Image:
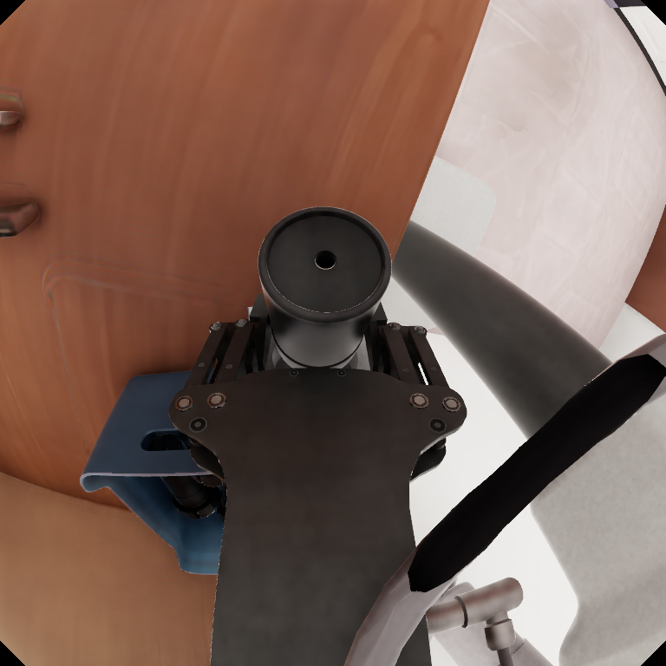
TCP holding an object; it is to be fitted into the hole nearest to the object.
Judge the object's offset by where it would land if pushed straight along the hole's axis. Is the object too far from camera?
Yes

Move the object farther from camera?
No

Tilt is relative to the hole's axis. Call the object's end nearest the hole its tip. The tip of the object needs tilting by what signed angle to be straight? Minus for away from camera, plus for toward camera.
+26°

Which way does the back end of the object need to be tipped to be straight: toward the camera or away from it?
The back end needs to be tipped away from the camera.
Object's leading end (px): [317, 334]
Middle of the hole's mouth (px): [315, 356]
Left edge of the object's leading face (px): [275, 330]
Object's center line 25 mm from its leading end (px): [318, 317]
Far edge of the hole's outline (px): [318, 326]
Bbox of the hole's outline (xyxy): [272, 325, 357, 392]
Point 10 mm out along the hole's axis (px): [316, 343]
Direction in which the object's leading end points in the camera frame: [-0.08, 0.30, 0.95]
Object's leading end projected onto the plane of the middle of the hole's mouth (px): [315, 346]
